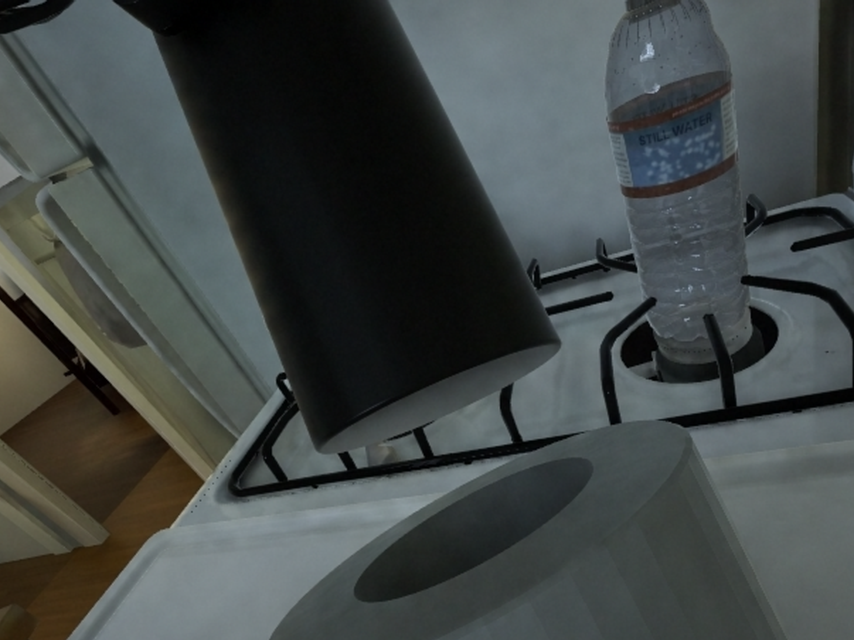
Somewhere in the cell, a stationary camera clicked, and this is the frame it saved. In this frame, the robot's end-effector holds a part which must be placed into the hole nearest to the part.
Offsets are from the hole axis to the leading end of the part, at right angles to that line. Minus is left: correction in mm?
-4.6 mm
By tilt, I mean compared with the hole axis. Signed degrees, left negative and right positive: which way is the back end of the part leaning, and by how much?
+4°
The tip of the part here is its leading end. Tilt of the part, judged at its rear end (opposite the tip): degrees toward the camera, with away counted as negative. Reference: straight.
-9°
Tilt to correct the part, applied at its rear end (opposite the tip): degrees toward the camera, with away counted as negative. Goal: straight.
9°
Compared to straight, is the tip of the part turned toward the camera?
Yes
